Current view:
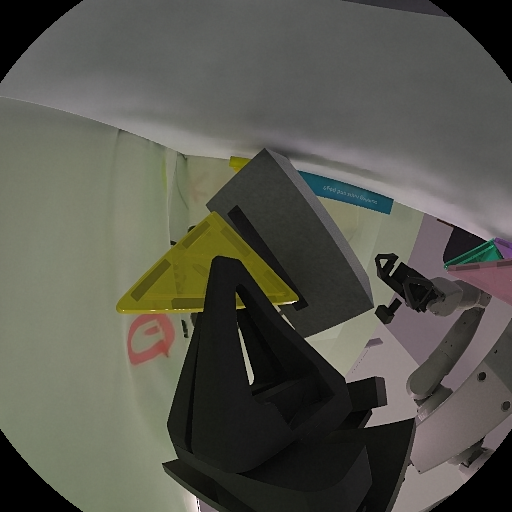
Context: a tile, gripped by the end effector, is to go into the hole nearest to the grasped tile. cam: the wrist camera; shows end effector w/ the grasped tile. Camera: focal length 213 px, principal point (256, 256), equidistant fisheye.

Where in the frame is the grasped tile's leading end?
(256, 258)
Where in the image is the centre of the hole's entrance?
(268, 259)
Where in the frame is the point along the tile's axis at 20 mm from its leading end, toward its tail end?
(245, 281)
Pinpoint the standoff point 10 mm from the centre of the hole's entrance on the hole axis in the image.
(262, 265)
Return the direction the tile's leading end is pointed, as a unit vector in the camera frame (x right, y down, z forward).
[0.28, -0.54, 0.79]
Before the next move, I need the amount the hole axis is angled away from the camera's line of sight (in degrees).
28
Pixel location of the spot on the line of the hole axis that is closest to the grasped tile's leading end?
(262, 264)
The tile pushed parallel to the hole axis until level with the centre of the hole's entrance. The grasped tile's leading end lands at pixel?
(262, 254)
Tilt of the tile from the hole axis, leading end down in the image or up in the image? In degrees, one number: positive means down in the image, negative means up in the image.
-15
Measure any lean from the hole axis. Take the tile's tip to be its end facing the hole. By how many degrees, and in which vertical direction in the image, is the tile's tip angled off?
15° up
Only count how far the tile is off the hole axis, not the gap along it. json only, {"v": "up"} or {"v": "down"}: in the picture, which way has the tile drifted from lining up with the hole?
{"v": "up"}
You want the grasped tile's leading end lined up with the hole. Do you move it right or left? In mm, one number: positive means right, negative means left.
3.5
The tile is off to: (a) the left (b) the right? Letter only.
a
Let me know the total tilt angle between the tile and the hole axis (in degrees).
16
